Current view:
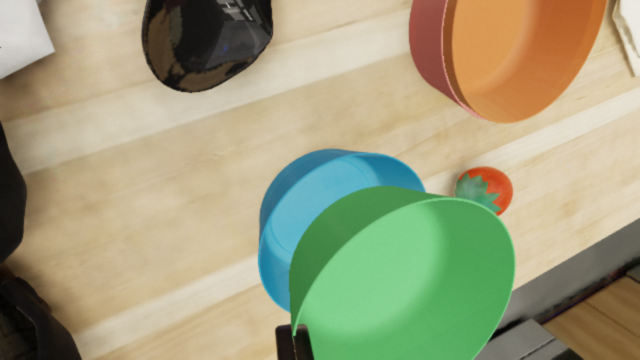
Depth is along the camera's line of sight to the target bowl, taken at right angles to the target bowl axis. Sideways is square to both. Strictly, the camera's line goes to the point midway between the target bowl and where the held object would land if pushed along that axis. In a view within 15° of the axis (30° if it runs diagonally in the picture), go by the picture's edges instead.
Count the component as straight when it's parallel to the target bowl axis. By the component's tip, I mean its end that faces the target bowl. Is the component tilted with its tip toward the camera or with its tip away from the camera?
It's tilted 3° with its tip away from the camera.
